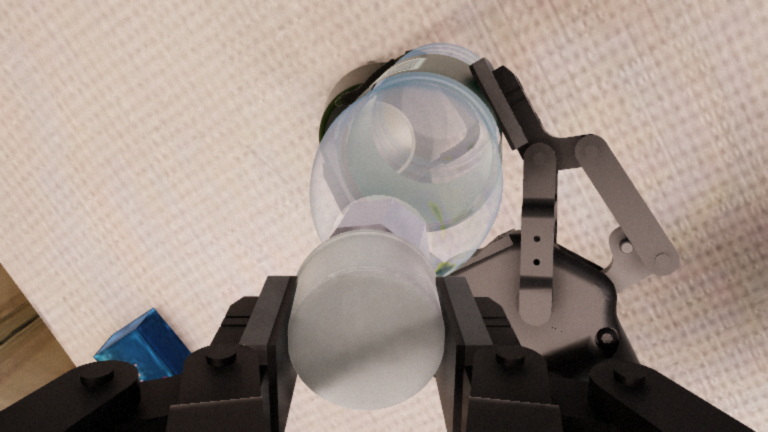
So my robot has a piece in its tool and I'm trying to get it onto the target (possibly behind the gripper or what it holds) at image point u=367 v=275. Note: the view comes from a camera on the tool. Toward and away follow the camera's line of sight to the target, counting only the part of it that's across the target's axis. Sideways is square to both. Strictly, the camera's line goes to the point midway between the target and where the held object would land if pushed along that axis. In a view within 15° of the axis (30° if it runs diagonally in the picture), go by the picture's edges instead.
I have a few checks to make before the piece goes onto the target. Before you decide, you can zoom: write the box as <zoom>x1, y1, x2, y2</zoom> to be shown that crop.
<zoom>220, 160, 470, 410</zoom>
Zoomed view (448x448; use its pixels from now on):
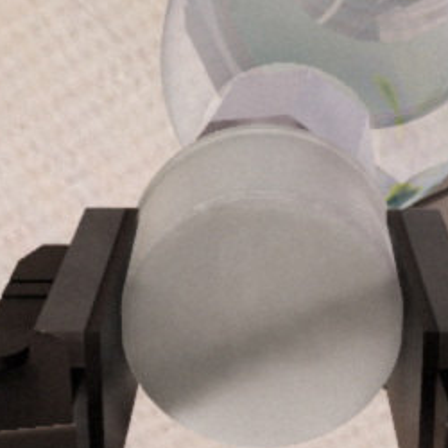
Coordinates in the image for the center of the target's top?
(264, 207)
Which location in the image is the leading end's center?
(262, 249)
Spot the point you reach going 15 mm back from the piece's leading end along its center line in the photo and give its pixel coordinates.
(262, 302)
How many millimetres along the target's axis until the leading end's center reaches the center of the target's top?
4.8 mm
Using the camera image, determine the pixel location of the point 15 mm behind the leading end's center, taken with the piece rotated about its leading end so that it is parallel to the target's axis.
(239, 308)
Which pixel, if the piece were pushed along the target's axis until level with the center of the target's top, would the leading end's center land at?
(269, 232)
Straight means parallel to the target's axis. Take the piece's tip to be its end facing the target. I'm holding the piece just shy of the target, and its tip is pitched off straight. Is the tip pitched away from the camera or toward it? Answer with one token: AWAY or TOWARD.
AWAY
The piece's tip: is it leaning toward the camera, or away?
away
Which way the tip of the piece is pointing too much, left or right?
It points too much to the left.
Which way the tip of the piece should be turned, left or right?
It should be turned to the right.
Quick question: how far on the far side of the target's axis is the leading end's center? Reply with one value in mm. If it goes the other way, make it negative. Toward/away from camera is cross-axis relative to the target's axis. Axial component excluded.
3.1
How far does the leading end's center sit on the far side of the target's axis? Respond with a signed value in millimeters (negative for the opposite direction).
3.1
